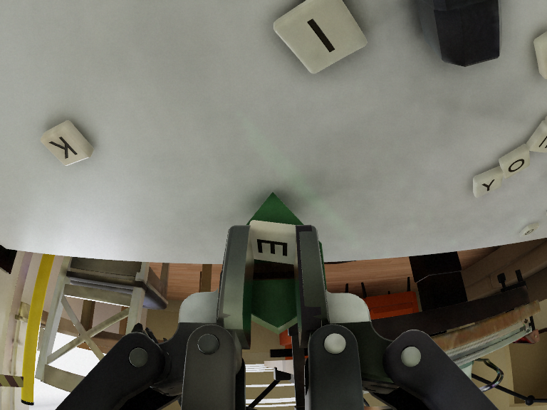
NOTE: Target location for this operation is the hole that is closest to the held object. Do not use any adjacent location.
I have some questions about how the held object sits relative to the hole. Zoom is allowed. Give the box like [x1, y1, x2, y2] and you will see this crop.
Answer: [230, 200, 330, 300]
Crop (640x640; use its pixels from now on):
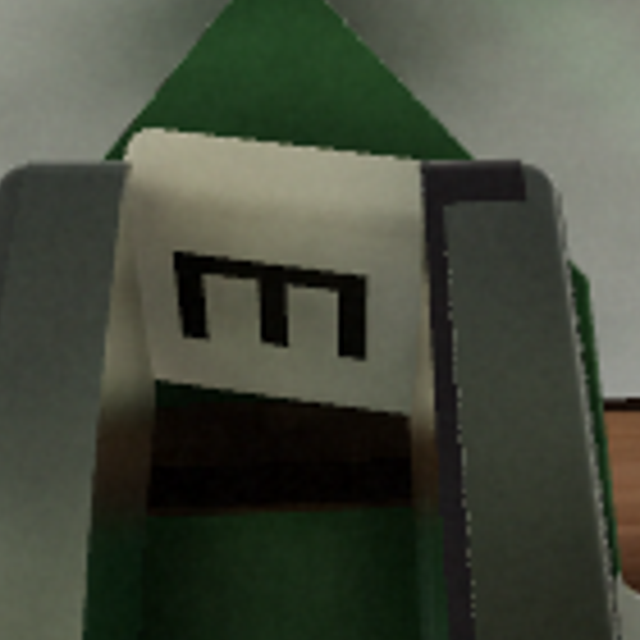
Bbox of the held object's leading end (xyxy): [138, 323, 450, 425]
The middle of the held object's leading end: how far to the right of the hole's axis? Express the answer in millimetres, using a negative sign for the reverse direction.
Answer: 0
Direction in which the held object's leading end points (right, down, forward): [0.03, 0.72, 0.69]
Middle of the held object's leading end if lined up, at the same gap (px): (293, 441)
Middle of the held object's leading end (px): (294, 374)
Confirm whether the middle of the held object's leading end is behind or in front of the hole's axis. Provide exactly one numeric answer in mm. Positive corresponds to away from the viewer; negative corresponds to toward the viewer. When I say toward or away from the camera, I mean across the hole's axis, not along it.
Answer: 4
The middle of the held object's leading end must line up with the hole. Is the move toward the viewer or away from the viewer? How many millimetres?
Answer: 4 mm toward
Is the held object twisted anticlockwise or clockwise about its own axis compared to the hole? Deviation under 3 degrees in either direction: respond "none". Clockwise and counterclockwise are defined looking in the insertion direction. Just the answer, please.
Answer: Clockwise
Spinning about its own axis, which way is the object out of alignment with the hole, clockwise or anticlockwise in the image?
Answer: It's out clockwise.
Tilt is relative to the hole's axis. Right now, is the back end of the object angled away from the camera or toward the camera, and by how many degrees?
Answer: Away from the camera, 14 degrees
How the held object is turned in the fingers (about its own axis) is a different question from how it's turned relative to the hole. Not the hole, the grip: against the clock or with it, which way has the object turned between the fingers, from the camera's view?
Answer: with
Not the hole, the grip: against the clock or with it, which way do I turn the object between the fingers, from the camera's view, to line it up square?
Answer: against
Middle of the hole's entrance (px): (293, 456)
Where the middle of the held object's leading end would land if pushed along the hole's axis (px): (295, 389)
